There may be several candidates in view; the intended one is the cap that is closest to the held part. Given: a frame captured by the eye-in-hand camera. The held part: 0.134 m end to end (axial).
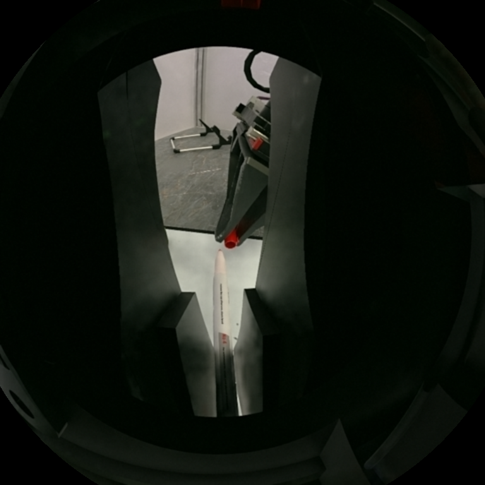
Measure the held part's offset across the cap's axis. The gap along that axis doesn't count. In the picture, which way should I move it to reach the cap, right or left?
right
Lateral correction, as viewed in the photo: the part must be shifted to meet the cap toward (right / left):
Right
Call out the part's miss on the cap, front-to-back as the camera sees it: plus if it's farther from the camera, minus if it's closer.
-2.8 mm
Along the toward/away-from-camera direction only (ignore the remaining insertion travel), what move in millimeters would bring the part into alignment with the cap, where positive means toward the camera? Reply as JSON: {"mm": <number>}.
{"mm": -2.8}
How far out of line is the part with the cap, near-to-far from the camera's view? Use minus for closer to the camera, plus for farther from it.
-2.8 mm
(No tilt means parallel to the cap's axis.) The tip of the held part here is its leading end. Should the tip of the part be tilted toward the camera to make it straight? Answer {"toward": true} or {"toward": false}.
{"toward": true}
